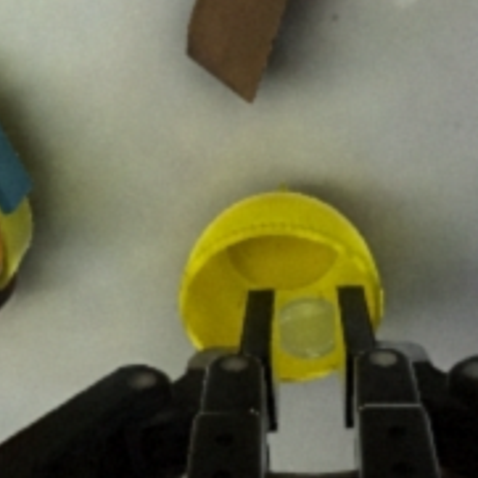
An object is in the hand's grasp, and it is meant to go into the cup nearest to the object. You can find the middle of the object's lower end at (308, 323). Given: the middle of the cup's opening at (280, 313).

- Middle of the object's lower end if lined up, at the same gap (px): (280, 322)
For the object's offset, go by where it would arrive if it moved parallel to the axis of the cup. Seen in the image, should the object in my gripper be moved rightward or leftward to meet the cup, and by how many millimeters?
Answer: Leftward, 7.8 mm
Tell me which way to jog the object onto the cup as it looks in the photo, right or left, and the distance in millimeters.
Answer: Left, 7.8 millimeters
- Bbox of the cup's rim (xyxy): [187, 235, 373, 378]
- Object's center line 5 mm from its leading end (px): (309, 333)
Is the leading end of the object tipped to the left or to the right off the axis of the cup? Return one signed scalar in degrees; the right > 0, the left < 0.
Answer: 0
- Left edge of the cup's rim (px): (187, 312)
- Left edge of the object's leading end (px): (273, 323)
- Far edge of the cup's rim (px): (282, 378)
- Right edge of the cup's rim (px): (375, 313)
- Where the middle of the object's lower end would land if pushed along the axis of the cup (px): (308, 314)
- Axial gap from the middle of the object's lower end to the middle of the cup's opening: 3.6 mm
